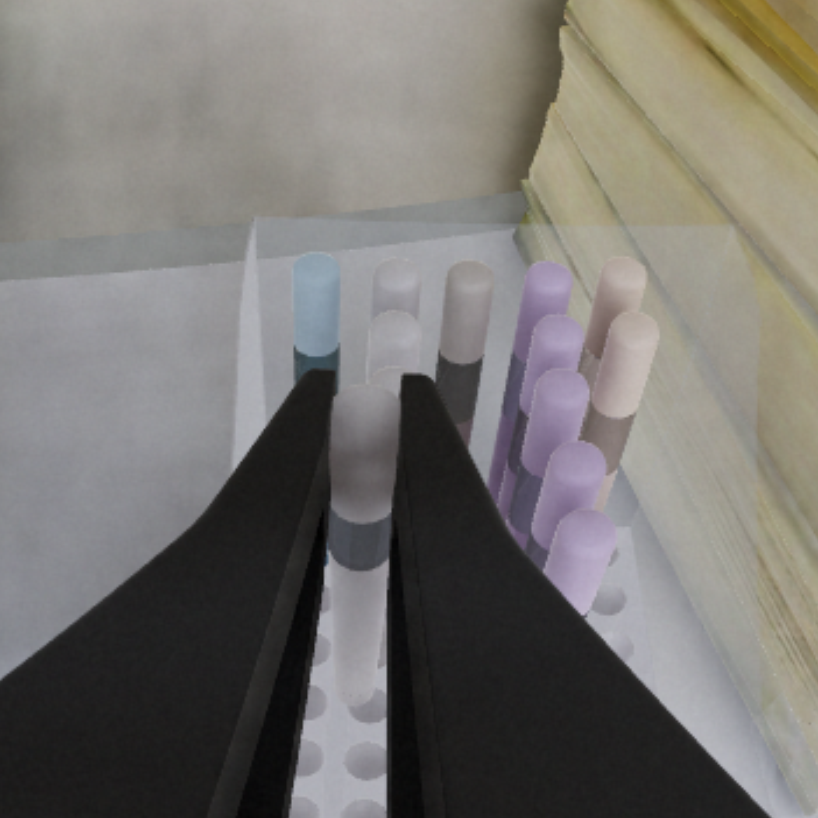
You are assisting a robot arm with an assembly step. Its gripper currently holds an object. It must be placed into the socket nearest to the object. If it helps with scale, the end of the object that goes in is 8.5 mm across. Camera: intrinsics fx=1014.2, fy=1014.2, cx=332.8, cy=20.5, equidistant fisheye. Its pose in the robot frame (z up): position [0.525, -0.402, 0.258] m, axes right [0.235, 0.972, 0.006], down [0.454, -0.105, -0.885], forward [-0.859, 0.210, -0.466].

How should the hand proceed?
Swing the object's top 12.6 degrees farther from the camera, pivoting on its lower end. Move the object 3.5 mm right and 2.7 mm closer to the camera. Then guide it straight in.
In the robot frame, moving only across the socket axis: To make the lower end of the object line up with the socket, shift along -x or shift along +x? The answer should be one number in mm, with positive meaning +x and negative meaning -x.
3.6
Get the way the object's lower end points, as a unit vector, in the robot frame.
[-0.21, 0.06, -0.98]
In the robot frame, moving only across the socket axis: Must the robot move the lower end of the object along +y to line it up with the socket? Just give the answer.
yes
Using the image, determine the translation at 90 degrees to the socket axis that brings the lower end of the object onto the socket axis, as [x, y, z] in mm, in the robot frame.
[3.6, 2.5, 0.0]
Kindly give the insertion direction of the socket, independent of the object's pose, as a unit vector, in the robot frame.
[0.00, 0.00, -1.00]
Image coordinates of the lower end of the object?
[354, 689]
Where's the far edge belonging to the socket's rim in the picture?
[370, 685]
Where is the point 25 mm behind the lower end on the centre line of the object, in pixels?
[355, 664]
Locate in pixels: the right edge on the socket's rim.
[392, 705]
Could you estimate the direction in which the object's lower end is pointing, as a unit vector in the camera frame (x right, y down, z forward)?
[0.01, 0.76, 0.65]
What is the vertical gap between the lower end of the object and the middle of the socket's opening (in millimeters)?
2.0
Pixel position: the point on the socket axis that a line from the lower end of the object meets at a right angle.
[369, 700]
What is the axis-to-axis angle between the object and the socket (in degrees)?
12.6
